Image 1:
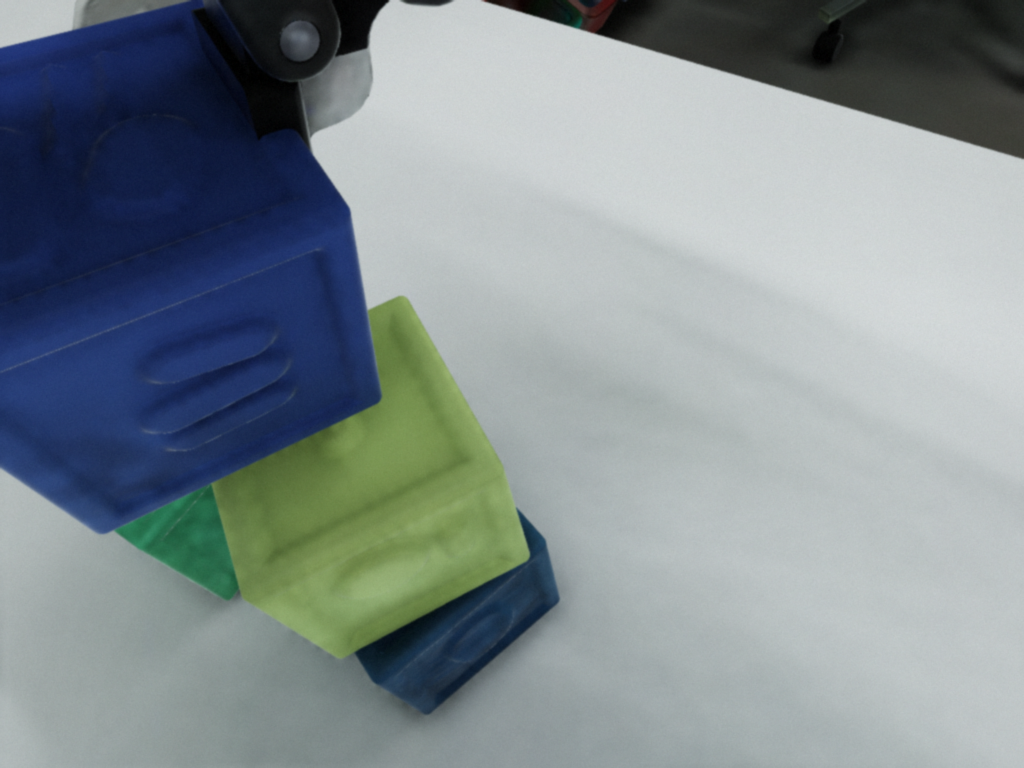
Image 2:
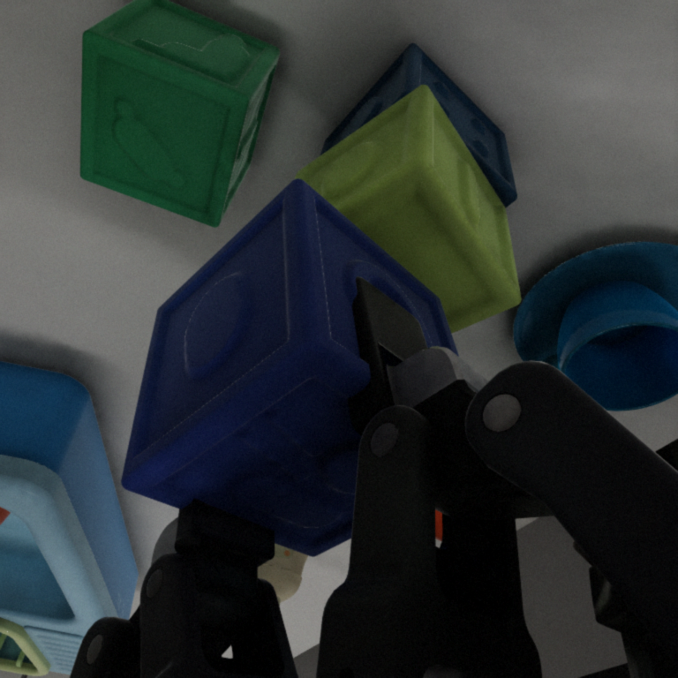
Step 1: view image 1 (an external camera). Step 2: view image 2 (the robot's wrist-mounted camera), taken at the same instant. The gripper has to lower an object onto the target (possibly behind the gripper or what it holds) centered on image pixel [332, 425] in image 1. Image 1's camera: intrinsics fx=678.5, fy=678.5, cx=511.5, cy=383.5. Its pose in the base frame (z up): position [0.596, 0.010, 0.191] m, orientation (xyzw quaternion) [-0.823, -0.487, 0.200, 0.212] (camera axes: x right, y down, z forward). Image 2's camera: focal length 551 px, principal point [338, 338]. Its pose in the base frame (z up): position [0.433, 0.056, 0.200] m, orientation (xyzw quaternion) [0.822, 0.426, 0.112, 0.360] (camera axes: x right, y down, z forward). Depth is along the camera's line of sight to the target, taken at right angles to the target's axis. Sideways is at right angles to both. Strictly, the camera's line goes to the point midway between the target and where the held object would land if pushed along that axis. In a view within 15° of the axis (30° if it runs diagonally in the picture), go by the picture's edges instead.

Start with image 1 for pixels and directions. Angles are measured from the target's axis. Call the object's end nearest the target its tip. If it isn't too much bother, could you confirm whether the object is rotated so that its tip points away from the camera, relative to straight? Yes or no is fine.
Yes

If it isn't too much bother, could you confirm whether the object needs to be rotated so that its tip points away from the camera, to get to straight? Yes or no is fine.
No

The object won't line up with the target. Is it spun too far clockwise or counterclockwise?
It's spun 5° too far counterclockwise.

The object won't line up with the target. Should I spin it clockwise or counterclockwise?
Spin it 5° clockwise.

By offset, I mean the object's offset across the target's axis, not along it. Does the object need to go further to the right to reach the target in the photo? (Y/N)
Y

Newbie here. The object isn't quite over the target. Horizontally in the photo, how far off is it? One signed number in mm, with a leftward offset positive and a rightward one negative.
+12.4 mm

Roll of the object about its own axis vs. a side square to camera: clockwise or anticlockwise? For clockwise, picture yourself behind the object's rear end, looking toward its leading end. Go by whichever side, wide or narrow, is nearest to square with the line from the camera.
Clockwise

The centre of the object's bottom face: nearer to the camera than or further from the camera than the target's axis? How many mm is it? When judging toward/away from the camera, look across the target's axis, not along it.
Further, 20.7 mm

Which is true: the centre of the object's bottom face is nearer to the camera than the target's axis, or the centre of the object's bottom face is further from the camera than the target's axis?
Further
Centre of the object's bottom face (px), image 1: [200, 361]
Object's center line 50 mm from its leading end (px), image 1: [80, 163]
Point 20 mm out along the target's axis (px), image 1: [295, 371]
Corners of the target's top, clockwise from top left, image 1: [183, 389], [404, 288], [505, 468], [239, 604]
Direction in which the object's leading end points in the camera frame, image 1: [-0.07, 0.50, 0.86]
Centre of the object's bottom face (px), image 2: [300, 302]
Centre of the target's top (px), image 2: [393, 282]
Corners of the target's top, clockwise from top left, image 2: [262, 260], [423, 158], [524, 305], [371, 371]
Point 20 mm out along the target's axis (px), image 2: [388, 329]
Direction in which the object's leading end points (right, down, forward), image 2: [-0.08, -0.70, 0.71]
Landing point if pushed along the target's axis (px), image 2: [310, 268]
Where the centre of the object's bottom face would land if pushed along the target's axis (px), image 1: [236, 401]
